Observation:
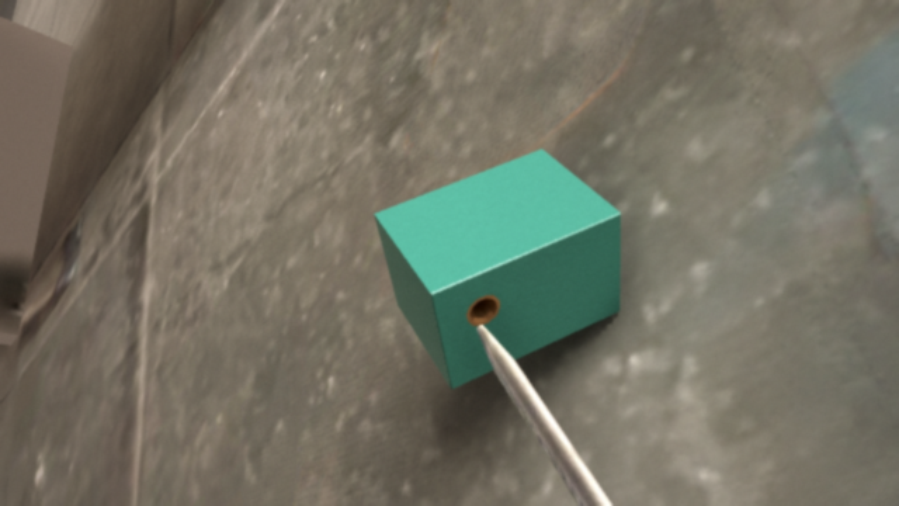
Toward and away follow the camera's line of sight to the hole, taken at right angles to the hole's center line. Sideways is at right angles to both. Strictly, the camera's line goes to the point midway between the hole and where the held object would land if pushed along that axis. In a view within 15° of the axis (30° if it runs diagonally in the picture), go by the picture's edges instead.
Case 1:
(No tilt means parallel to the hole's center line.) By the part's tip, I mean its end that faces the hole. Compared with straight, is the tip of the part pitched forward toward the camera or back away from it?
The tip is pitched back away from the camera.

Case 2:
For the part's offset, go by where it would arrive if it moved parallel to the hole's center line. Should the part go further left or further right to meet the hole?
right

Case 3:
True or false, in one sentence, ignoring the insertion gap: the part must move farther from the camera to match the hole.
True, it must move farther from the camera.

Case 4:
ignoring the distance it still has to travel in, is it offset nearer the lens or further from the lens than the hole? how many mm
nearer the lens, 3.6 mm

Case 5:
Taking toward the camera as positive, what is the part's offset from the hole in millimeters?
3.6 mm

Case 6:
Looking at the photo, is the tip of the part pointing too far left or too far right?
It's pointing too far right.
